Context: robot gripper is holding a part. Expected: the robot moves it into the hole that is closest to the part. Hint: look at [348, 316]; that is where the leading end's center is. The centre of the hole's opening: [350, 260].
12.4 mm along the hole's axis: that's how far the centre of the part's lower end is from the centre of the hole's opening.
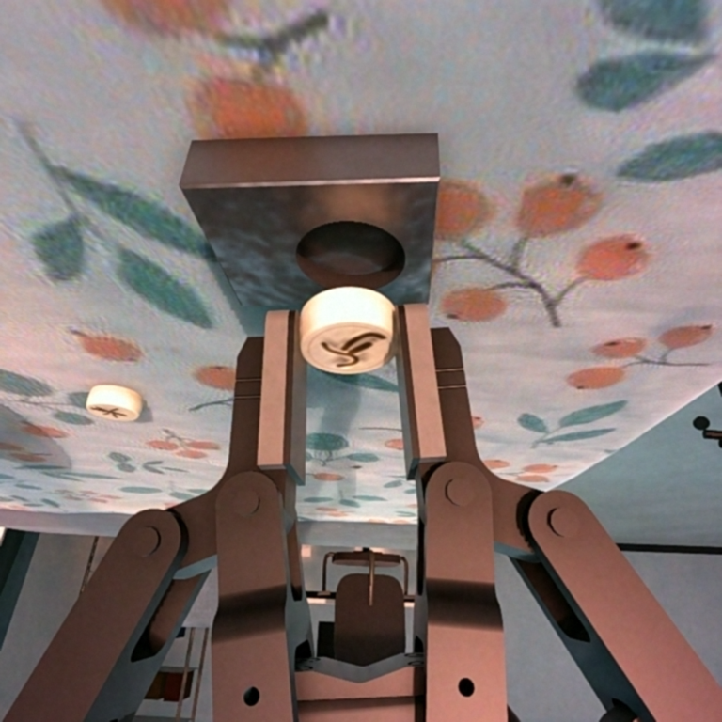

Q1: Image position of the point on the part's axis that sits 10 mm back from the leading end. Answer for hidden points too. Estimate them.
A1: [349, 349]

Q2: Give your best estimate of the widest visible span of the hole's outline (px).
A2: 110 px

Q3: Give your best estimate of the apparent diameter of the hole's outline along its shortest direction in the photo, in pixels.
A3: 70 px

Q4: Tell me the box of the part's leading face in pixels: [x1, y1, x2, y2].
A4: [300, 285, 396, 343]

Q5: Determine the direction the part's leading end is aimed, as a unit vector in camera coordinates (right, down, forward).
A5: [-0.04, -0.85, 0.53]

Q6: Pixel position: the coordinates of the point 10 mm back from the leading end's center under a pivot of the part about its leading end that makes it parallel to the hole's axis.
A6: [346, 351]

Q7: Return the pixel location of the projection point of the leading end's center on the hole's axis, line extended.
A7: [348, 300]

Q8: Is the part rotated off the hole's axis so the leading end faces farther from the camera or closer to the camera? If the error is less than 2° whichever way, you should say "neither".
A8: farther

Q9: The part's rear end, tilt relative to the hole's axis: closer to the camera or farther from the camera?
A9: closer

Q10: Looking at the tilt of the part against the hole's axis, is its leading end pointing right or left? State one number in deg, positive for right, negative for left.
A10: -4

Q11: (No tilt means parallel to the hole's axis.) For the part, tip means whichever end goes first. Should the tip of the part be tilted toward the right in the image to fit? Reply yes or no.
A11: yes

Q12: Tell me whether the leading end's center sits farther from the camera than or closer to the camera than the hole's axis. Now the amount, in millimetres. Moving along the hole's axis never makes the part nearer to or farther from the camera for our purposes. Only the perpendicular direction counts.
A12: farther, 7.3 mm

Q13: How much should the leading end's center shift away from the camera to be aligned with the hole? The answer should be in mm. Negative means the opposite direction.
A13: -7.3
